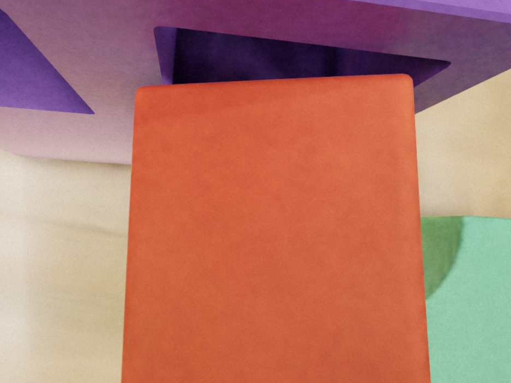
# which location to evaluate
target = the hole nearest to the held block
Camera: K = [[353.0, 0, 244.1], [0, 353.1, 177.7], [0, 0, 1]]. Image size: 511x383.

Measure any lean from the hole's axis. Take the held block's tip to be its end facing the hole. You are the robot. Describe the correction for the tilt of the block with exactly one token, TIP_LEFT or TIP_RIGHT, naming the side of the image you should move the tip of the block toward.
TIP_RIGHT
